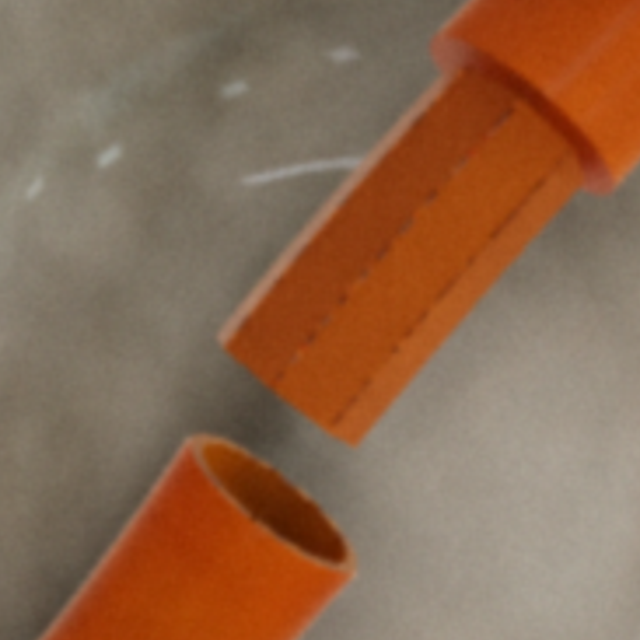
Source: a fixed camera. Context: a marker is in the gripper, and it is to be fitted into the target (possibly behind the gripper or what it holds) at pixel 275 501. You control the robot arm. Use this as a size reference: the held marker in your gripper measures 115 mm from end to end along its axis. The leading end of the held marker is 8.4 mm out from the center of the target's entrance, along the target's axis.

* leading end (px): (285, 391)
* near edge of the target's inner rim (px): (261, 523)
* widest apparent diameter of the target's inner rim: 182 px
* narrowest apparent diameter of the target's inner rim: 48 px
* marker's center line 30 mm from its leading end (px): (547, 89)
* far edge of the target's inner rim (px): (287, 482)
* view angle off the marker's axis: 86°
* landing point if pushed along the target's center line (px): (216, 477)
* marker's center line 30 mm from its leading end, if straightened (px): (555, 84)
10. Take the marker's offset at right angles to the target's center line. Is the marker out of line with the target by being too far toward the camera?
Yes
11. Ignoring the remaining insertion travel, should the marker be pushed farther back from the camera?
Yes.
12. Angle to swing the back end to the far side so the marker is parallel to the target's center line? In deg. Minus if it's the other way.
-6
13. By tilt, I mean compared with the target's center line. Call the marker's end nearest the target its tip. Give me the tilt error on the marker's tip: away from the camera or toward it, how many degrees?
Toward the camera, 6°
